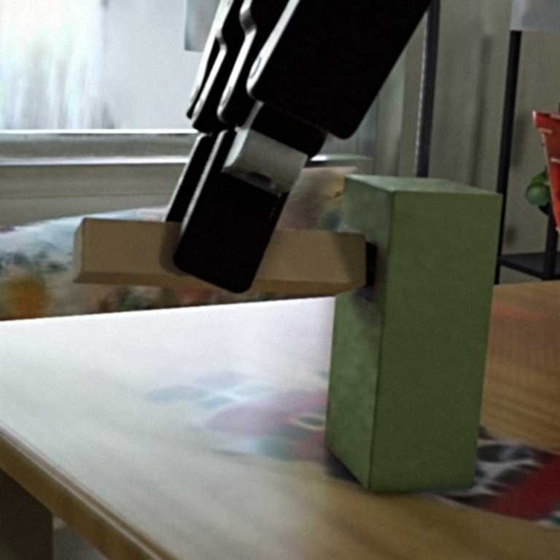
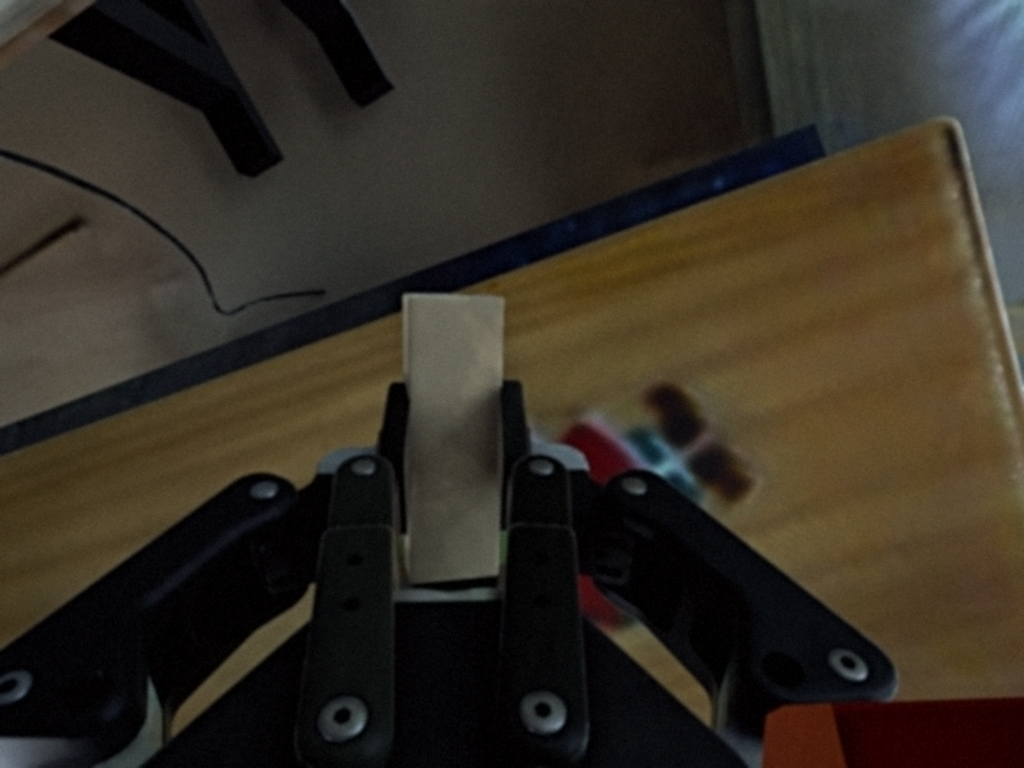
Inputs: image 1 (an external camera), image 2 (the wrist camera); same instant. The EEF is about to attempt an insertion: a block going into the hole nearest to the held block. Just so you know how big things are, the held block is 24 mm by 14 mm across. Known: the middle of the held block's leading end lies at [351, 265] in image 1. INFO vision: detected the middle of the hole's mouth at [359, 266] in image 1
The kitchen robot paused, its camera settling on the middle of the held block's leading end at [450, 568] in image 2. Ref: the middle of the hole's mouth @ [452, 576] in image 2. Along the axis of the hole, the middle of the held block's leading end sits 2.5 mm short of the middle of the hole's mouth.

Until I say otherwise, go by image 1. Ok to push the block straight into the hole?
Not yet. Twist the block 18 deg clockwise, as seen from its rear end. Then guide it straight in.

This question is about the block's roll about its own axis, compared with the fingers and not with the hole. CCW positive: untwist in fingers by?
-11°

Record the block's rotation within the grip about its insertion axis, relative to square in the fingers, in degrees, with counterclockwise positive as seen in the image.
+11°

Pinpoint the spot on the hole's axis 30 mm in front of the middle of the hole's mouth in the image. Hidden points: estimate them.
[254, 264]

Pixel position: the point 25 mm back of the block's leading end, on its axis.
[264, 260]

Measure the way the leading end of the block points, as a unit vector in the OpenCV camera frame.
[0.96, 0.05, 0.26]

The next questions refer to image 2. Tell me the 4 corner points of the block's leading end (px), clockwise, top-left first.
[404, 562], [487, 554], [498, 575], [409, 585]

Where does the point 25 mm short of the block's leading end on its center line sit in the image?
[451, 482]

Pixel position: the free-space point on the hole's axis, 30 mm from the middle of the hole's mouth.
[452, 471]

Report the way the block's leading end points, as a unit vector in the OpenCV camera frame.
[-0.02, 0.99, 0.17]

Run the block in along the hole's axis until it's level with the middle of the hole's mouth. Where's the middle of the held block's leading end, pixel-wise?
[450, 577]

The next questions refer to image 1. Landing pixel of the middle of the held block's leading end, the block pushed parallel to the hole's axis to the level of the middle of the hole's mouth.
[360, 265]
